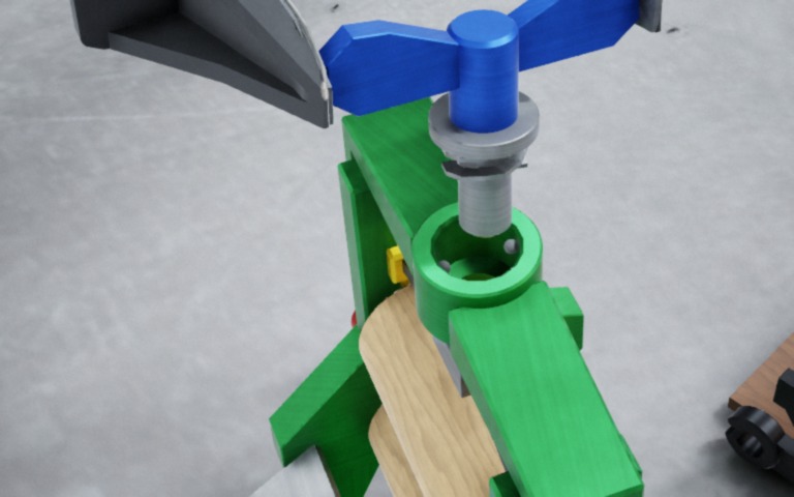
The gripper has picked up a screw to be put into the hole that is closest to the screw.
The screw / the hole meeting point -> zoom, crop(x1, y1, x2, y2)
crop(310, 80, 610, 380)
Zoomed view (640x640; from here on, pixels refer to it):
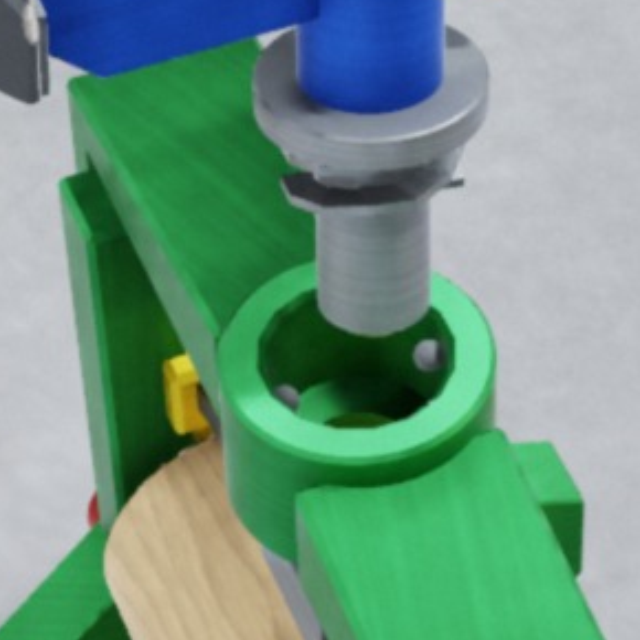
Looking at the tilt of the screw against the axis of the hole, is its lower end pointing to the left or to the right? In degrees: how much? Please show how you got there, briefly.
Lower end at [374, 310]
30 mm back along its center line: [370, 75]
If it were straight, that would be at [367, 110]
The difference has a component of 4.5 px to the right
At about 9.93 px/mm, that's 4.5 / 9.93 = 0.5 mm
Its top leans asin(0.5 / 30) = 1° that way, so its lower end points to the left
=> left, 1°
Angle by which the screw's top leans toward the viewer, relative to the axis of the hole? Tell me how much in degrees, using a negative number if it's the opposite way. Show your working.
Lower end at [374, 310]
30 mm back along its center line: [370, 75]
If it were straight, that would be at [367, 110]
The difference has a component of 38.3 px away from the viewer
At about 6.97 px/mm, that's 38.3 / 6.97 = 5.5 mm
Its top leans asin(5.5 / 30) = 11° that way, so its lower end points toward the viewer
=> -11
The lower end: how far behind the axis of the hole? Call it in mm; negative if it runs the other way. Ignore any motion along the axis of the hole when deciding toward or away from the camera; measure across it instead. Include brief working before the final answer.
Lower end at [374, 310], hole at [356, 354]
Gap along the axis ≈ 4.9 mm
Pushed straight in, it lands at [375, 341]
Its miss has a component of 12.2 px away from the viewer
Scale that way ≈ 6.98 px/mm
Offset = 12.2 / 6.98 = 1.7 mm
=> 1.7
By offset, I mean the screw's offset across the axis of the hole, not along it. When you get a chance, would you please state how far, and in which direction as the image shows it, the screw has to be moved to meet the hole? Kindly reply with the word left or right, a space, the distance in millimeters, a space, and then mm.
left 2.0 mm
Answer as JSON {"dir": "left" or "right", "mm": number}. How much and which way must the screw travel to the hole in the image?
{"dir": "left", "mm": 2.0}
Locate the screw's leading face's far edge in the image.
[372, 277]
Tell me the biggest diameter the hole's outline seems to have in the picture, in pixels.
187 px
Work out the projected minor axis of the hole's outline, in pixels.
140 px
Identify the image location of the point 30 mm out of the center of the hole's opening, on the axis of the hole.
[349, 157]
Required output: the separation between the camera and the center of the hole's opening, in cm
39.5 cm
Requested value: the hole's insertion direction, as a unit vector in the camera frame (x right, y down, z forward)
[0.06, 0.66, 0.75]
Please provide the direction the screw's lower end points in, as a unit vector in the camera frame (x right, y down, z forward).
[0.04, 0.79, 0.62]
